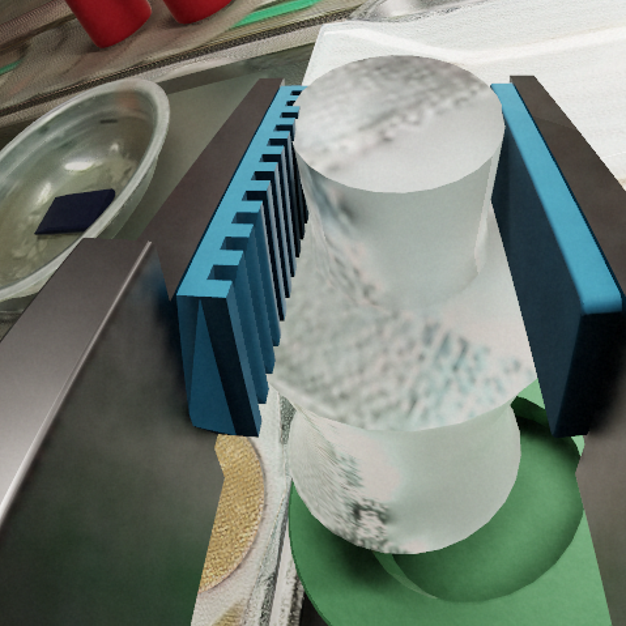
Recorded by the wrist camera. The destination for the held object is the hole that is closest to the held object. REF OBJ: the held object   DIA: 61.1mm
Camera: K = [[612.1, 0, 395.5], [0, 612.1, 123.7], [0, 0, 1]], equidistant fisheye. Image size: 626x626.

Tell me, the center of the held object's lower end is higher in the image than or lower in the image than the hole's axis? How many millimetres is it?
Higher, 9.5 mm
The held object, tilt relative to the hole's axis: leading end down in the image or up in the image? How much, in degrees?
Down, 1°
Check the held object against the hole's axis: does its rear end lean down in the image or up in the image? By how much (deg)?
Up, 1°
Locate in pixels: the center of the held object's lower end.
(404, 443)
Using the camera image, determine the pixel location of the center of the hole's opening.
(469, 492)
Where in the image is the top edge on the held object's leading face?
(403, 344)
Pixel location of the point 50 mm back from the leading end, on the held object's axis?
(402, 354)
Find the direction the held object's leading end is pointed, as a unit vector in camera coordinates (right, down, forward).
[0.02, 0.77, 0.64]
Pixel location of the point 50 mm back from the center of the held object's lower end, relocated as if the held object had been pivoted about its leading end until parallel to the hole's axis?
(325, 362)
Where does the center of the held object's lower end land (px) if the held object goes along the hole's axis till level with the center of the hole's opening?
(428, 466)
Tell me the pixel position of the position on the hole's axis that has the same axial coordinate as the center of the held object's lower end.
(448, 471)
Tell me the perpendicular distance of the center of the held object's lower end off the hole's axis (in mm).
15.0 mm
